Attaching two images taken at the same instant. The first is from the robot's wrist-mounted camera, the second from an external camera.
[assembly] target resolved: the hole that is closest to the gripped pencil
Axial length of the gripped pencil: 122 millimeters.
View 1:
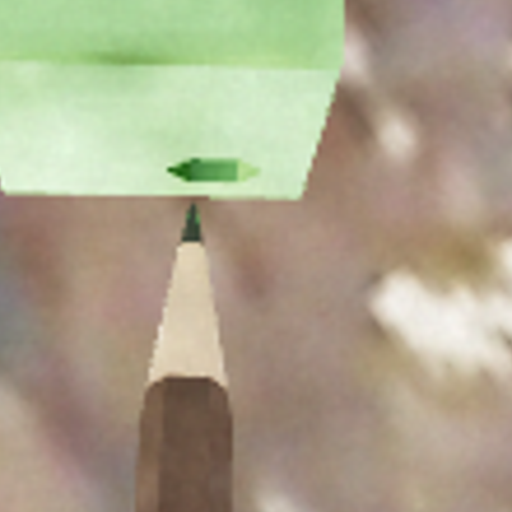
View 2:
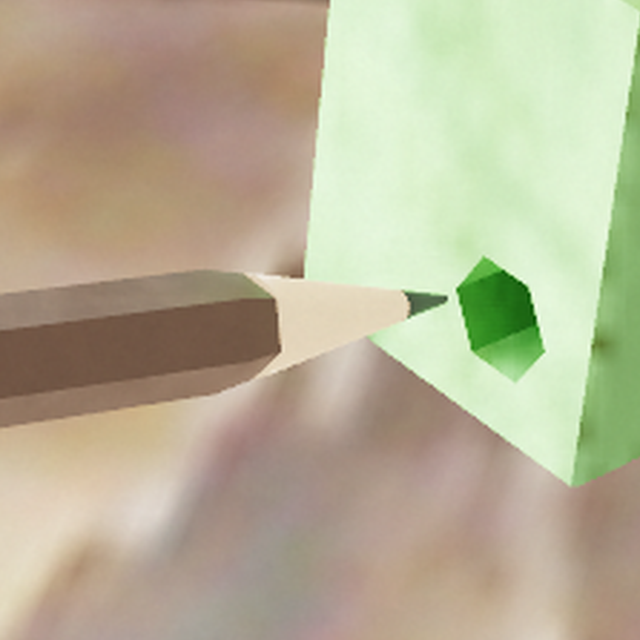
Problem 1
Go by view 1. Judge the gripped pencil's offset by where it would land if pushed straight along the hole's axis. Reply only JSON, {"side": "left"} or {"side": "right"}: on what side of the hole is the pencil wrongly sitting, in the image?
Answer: {"side": "left"}

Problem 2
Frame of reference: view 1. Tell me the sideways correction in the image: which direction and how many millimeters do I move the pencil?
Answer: Right, 1.7 mm

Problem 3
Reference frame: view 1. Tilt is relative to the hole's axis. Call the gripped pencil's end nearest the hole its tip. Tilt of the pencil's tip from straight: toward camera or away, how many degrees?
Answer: Away, 13°

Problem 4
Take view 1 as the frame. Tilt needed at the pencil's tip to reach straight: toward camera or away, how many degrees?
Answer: Toward, 13°

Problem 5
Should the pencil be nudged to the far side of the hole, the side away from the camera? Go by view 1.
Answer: Yes
